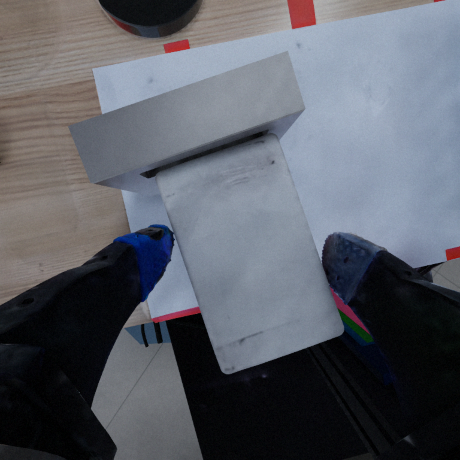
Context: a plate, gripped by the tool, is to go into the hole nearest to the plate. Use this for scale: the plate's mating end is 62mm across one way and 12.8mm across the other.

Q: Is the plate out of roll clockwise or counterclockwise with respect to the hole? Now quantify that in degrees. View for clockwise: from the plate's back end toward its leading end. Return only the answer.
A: 0.4° clockwise
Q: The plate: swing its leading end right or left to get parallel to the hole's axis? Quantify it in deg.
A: 0.0°
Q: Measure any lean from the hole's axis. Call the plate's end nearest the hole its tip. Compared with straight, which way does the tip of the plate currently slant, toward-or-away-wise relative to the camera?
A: Away from the camera
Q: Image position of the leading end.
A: (215, 154)
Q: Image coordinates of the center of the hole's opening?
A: (205, 155)
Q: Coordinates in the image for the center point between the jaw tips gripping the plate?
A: (246, 230)
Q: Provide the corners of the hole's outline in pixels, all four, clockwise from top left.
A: (138, 174), (269, 128), (263, 138), (148, 178)
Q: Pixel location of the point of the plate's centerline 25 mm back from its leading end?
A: (231, 202)
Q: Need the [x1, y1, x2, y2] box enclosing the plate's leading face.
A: [153, 129, 275, 177]
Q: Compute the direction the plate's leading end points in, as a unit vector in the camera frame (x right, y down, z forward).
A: [-0.33, -0.95, 0.00]
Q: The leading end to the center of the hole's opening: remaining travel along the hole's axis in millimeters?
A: 1.4 mm
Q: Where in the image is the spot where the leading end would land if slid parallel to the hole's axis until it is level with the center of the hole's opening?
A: (214, 152)
